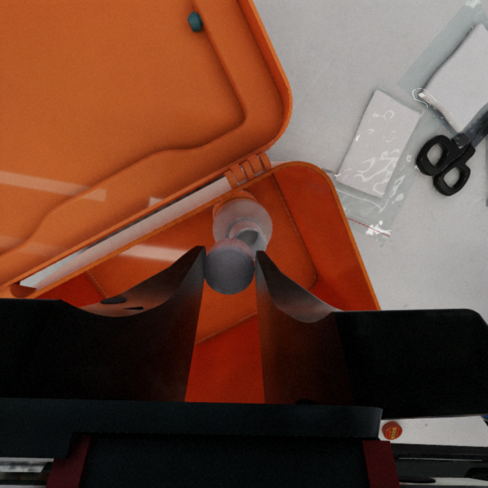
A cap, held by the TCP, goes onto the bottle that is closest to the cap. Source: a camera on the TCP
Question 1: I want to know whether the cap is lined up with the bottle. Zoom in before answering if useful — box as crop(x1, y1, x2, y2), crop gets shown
crop(170, 190, 290, 310)
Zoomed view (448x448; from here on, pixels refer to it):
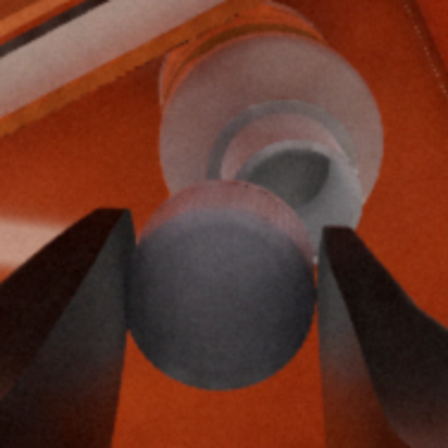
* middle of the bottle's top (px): (295, 204)
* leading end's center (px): (224, 265)
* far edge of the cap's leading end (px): (247, 347)
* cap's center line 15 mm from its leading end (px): (220, 292)
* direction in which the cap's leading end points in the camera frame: [-0.01, -0.19, 0.98]
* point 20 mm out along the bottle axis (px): (312, 246)
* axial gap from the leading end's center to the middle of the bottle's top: 11 mm
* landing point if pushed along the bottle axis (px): (221, 242)
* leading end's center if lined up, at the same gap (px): (304, 225)
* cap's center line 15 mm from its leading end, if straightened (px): (231, 303)

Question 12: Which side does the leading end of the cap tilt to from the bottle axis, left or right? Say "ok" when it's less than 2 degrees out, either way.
right

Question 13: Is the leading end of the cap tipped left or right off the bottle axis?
right

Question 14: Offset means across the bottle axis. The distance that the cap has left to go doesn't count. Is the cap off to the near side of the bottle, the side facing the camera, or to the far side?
far

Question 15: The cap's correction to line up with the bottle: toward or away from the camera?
Toward

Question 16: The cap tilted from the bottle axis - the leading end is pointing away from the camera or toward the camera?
away

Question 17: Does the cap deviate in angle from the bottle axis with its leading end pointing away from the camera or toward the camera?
away
